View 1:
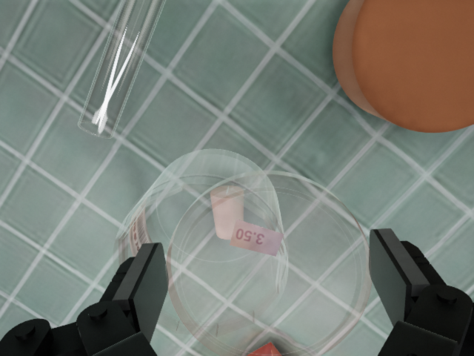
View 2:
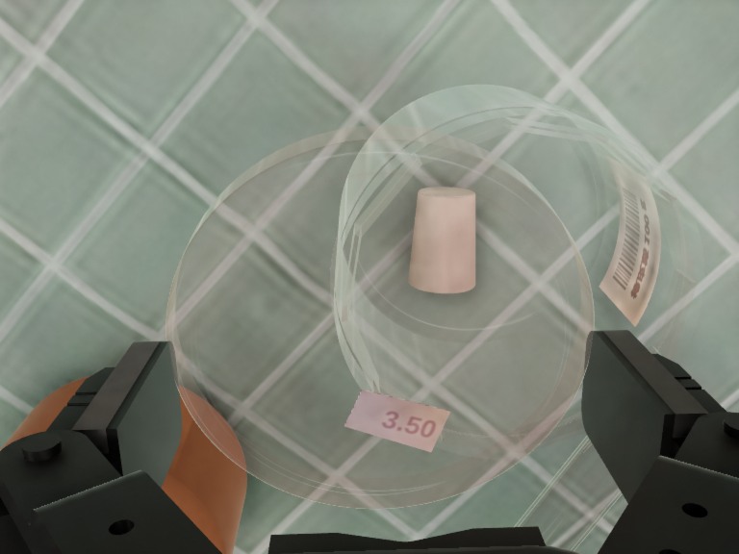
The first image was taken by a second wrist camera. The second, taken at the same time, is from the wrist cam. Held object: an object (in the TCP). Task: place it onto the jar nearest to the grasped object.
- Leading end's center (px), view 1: (266, 266)
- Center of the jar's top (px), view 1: (200, 267)
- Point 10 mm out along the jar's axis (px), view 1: (196, 279)
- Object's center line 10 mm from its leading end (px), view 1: (267, 276)
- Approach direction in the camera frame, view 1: [0.05, -0.29, 0.95]
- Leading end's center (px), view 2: (379, 323)
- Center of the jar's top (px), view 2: (518, 302)
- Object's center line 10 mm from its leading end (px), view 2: (381, 350)
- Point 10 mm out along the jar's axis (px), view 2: (529, 322)
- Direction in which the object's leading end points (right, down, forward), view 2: [-0.03, -0.45, 0.89]
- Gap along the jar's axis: 5.2 mm
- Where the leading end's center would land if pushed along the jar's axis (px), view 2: (378, 313)
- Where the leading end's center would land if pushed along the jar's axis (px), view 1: (266, 259)
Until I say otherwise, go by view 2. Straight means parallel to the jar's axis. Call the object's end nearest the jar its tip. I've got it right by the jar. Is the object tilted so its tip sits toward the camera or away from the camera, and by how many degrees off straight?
Tip toward the camera, 6°
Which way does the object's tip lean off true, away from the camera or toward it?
Toward
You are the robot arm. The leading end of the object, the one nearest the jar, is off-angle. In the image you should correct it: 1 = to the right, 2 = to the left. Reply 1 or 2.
2
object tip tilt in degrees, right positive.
2
